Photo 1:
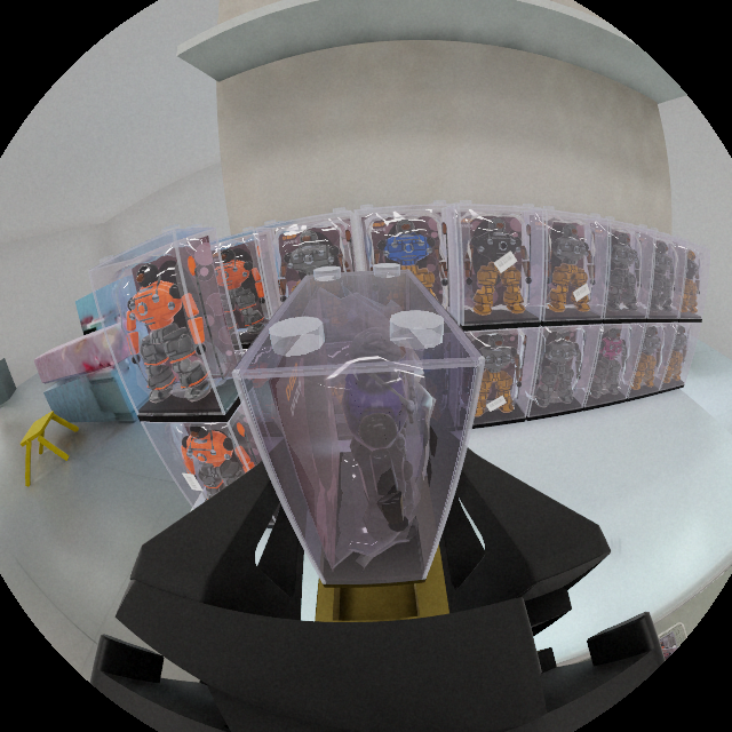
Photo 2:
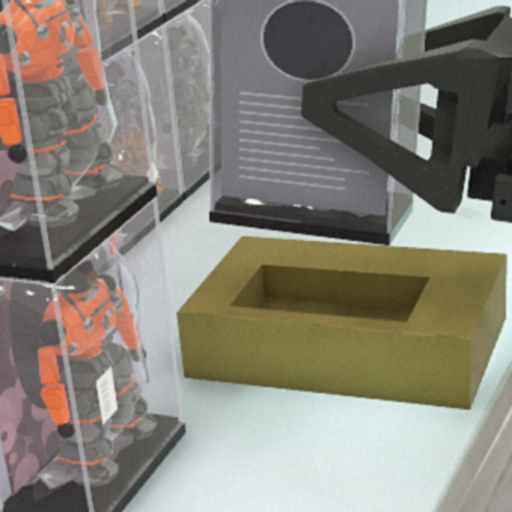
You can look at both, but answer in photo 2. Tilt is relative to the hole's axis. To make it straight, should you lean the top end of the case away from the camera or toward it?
toward

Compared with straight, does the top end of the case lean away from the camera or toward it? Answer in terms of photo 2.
away

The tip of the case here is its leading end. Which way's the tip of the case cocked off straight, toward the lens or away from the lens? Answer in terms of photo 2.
Toward

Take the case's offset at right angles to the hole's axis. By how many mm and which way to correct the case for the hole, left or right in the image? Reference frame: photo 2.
6.5 mm right

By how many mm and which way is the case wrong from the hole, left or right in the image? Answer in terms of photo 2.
6.5 mm left

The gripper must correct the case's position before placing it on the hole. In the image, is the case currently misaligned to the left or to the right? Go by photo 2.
To the left

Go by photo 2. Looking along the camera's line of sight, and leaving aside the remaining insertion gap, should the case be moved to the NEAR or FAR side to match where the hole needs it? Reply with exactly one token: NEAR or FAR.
NEAR

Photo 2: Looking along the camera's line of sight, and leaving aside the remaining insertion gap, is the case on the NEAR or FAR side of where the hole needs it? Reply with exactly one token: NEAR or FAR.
FAR

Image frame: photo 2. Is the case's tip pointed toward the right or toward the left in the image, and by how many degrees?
Toward the left, 5°

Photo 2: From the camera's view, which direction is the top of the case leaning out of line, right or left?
Right
